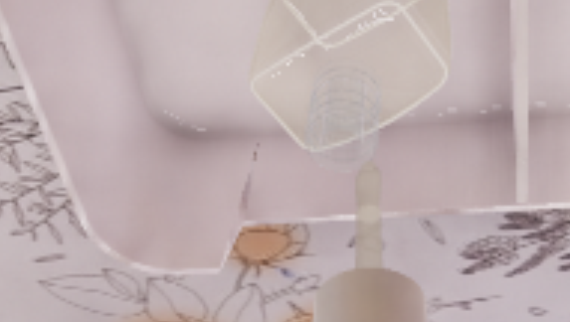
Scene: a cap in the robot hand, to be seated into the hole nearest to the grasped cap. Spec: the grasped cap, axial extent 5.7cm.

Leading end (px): (367, 165)
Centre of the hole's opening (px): (340, 146)
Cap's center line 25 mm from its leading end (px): (369, 292)
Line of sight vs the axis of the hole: 39°
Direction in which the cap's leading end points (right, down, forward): [0.00, -0.80, 0.60]
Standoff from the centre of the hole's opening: 4.6 mm
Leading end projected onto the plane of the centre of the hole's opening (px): (369, 146)
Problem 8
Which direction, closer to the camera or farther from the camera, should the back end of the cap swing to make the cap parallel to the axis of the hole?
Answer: Closer
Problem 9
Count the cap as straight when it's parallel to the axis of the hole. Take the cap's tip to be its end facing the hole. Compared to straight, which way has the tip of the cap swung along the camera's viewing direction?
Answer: Toward the camera
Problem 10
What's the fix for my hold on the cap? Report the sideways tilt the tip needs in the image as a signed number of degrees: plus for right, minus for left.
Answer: 4°
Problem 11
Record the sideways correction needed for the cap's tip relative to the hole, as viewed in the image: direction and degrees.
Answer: Right, 4°
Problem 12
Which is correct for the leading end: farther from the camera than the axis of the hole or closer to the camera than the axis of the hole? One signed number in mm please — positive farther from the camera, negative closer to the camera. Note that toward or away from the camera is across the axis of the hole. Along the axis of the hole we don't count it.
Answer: -0.6
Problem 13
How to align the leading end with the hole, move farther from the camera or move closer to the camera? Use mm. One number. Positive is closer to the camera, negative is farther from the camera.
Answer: -0.6
